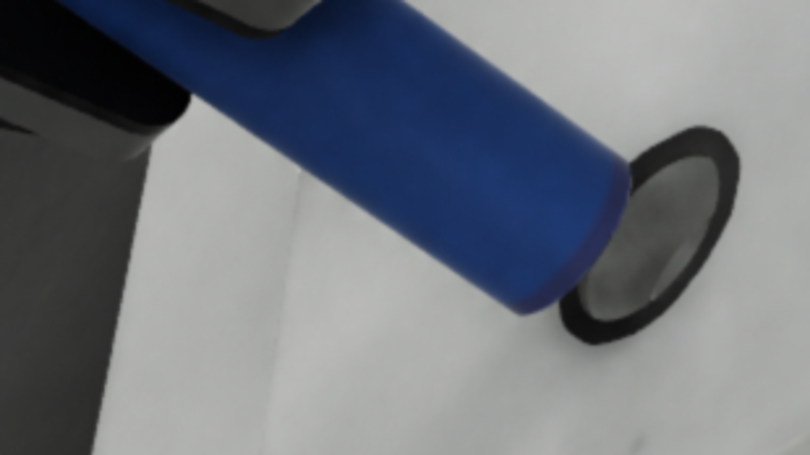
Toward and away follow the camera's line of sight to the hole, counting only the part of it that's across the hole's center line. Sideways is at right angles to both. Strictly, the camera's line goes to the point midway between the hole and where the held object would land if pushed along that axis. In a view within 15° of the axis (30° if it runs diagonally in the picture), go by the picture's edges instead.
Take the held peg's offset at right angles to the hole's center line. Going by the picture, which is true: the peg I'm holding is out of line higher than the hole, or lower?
lower

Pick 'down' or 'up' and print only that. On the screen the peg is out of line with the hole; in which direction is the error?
down

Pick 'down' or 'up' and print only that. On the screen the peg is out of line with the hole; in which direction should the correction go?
up

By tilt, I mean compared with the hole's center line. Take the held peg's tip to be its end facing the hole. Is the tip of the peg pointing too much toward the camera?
Yes

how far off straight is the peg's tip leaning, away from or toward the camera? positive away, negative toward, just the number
-7°

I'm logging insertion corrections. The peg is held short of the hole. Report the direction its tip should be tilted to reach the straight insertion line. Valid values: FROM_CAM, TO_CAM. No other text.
FROM_CAM
